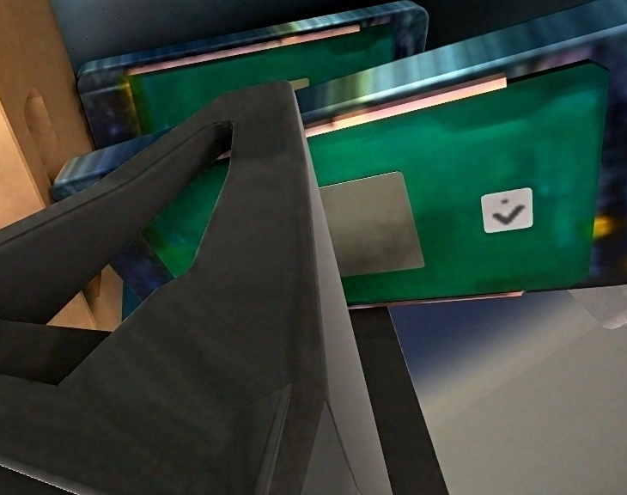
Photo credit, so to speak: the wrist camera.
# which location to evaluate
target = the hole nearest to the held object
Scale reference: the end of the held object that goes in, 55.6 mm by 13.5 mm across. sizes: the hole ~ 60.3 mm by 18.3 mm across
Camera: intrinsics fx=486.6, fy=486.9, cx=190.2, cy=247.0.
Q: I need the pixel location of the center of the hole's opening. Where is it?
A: (70, 201)
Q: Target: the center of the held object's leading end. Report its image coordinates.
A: (113, 249)
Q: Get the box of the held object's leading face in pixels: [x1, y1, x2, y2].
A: [47, 168, 162, 318]
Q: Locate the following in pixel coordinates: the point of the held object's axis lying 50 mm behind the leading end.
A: (294, 217)
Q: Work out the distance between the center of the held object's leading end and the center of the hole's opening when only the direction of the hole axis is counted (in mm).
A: 9.4 mm
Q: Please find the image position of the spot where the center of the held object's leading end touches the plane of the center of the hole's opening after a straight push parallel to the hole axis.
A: (79, 255)
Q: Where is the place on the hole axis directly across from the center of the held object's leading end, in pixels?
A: (104, 195)
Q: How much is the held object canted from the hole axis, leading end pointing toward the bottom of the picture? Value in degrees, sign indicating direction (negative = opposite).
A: 1
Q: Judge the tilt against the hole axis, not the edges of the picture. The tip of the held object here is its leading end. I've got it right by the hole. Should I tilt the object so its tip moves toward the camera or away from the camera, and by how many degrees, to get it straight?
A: Tip toward the camera, 26°
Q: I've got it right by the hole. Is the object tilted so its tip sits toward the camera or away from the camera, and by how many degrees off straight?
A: Tip away from the camera, 26°
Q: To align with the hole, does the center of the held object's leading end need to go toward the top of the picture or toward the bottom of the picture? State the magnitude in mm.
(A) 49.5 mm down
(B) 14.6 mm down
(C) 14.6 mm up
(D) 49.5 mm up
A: C
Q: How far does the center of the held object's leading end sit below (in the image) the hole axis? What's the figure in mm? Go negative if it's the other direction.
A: 14.6
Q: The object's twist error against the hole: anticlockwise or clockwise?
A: The twist error is anticlockwise.
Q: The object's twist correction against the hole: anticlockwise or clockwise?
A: The twist correction is clockwise.
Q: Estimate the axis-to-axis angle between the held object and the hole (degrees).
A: 26°
